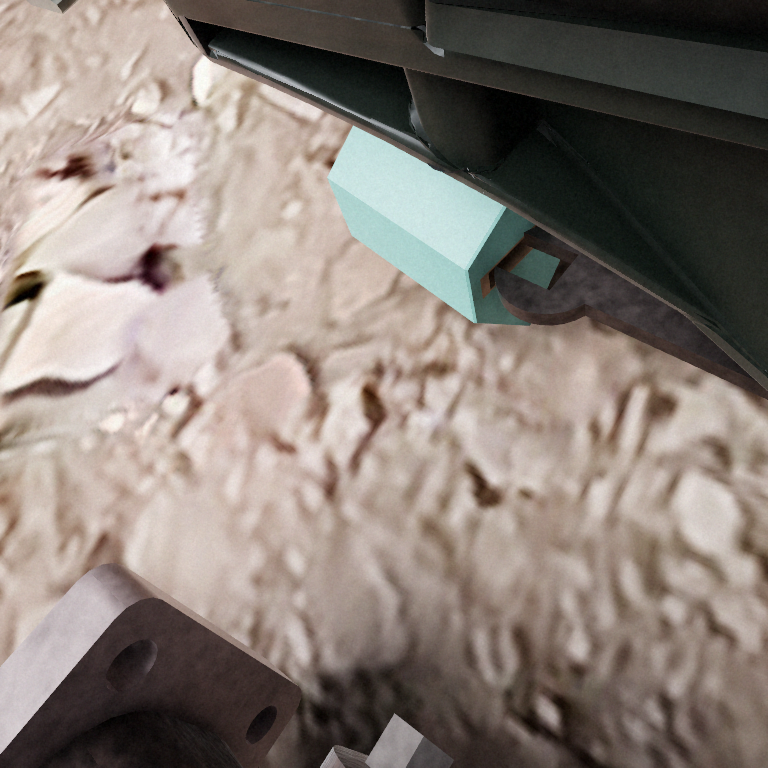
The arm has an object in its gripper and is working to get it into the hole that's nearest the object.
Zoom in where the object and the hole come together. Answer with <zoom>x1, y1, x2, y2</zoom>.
<zoom>370, 150, 750, 530</zoom>
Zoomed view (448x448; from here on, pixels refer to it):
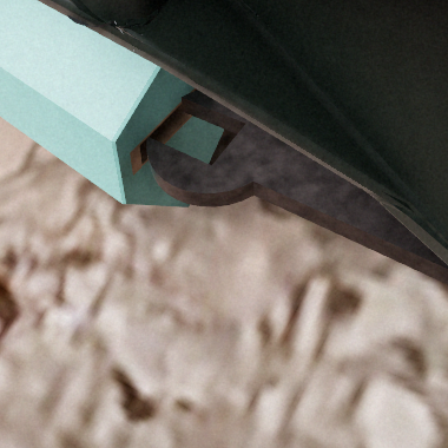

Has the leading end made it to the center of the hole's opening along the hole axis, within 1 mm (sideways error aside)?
yes

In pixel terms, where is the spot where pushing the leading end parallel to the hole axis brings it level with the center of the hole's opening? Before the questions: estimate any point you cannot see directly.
(163, 122)

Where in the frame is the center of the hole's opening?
(186, 109)

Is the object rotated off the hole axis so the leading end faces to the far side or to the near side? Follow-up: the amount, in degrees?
3 degrees to the far side

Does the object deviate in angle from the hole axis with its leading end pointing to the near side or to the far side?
far side

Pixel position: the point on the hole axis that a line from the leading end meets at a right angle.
(189, 111)

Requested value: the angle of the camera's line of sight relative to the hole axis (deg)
66

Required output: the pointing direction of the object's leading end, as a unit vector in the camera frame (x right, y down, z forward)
[-0.71, -0.47, 0.53]

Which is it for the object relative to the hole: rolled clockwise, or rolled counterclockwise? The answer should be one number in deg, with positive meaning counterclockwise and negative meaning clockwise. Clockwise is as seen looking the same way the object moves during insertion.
0

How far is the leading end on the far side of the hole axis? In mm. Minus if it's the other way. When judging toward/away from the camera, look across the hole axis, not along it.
-5.7

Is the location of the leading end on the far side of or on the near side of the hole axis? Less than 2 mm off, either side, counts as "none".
near side

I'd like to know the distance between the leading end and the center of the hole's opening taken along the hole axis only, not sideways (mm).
0.7

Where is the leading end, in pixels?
(165, 124)

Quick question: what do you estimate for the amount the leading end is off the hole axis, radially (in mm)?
7.0
